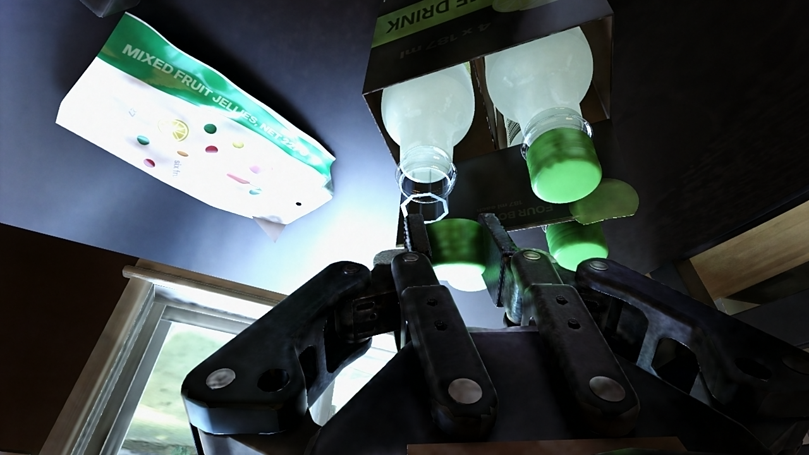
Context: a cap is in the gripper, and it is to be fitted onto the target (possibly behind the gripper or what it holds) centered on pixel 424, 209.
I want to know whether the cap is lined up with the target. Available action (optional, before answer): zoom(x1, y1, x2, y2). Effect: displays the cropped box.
zoom(370, 140, 540, 310)
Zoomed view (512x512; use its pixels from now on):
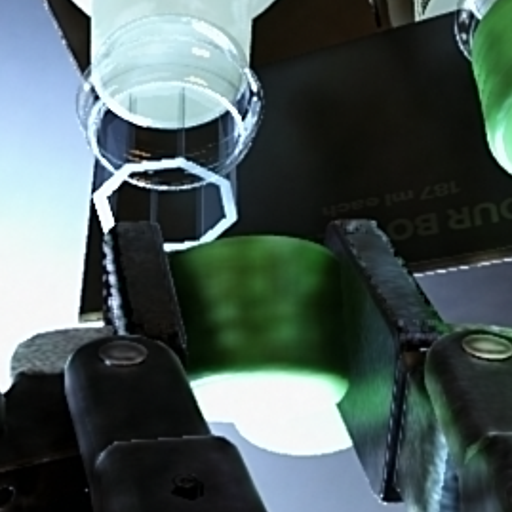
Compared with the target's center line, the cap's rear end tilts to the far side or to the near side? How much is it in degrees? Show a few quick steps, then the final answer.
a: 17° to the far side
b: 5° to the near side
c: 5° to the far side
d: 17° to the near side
Leading end at (245,270)
10 mm back along its center line: (250,342)
If it were straight, that would be at (247,331)
The difference has a component of 12.9 px to the far side
At about 4.45 px/mm, that's 12.9 / 4.45 = 2.9 mm
Its rear end leans asin(2.9 / 10) = 17° that way, so its leading end points to the near side
Answer: a
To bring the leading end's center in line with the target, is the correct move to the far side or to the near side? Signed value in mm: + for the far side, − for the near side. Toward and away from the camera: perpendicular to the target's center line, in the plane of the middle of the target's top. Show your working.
Leading end at (245,270), target at (166,207)
Gap along the axis ≈ 12.0 mm
Pushed straight on, it lands at (243,202)
Its miss has a component of 4.2 px to the near side
Scale that way ≈ 4.7 px/mm
Offset = 4.2 / 4.7 = 0.9 mm
Answer: 0.9
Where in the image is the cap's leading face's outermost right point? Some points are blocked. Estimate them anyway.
(342,265)
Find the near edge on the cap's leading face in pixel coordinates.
(250,233)
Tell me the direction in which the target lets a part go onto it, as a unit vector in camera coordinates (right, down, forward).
[0.05, -0.78, 0.62]
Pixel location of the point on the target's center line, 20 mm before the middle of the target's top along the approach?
(163,323)
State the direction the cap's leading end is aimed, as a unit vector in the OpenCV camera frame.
[-0.03, -0.93, 0.37]
